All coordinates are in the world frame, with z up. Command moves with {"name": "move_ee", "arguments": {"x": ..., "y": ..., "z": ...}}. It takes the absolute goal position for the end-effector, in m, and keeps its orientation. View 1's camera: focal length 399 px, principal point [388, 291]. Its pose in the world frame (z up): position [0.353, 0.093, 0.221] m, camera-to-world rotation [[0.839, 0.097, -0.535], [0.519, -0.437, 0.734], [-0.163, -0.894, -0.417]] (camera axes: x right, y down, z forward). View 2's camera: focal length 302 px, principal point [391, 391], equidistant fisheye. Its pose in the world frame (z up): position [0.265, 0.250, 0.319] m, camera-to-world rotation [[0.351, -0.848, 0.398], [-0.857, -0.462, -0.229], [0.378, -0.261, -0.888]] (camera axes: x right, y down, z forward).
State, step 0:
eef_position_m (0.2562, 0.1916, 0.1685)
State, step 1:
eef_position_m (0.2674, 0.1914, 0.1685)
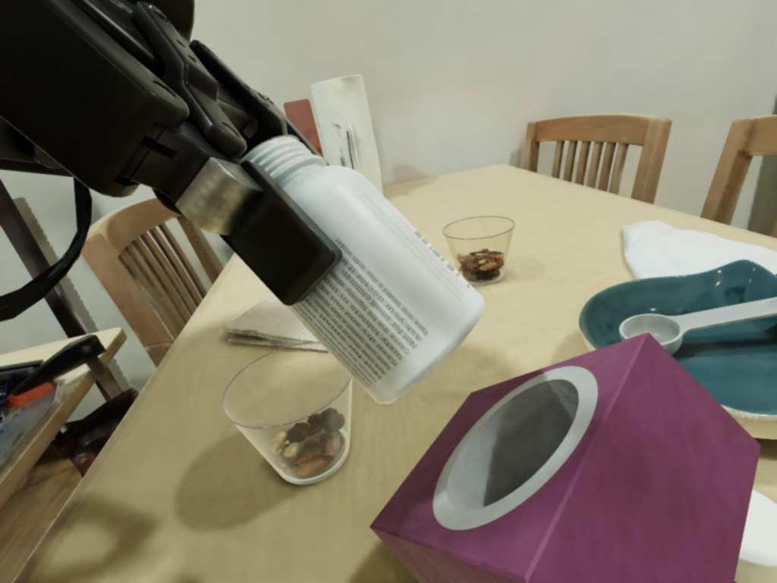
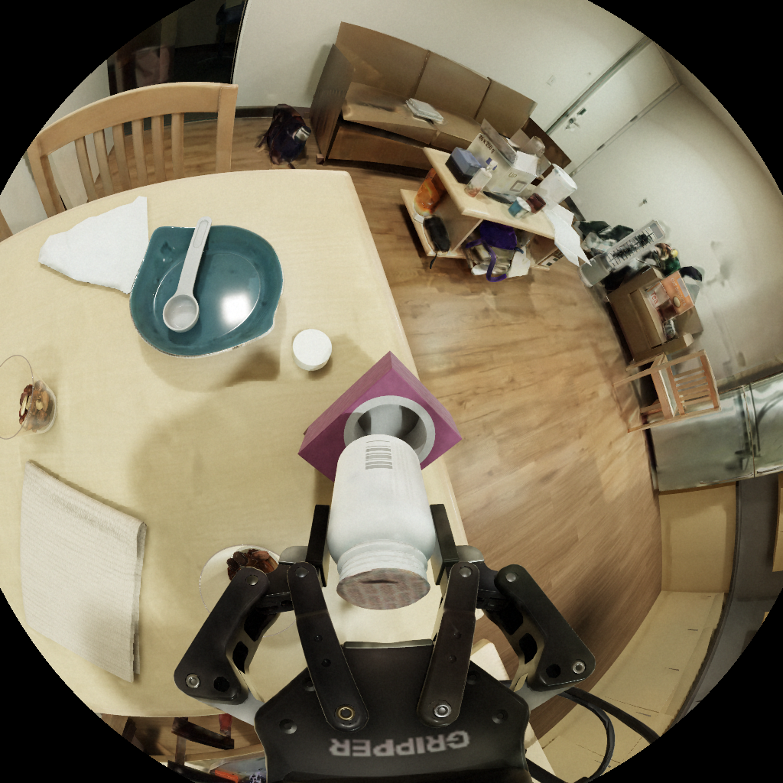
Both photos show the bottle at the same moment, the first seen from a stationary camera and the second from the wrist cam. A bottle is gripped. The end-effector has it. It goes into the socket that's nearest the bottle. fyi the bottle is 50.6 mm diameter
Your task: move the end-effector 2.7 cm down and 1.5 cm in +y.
{"name": "move_ee", "arguments": {"x": 0.2674, "y": 0.2064, "z": 0.1415}}

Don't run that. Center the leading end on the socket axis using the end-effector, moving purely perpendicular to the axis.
{"name": "move_ee", "arguments": {"x": 0.2706, "y": 0.1845, "z": 0.1715}}

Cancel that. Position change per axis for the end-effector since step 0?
(0.0112, -0.0002, 0.0000)
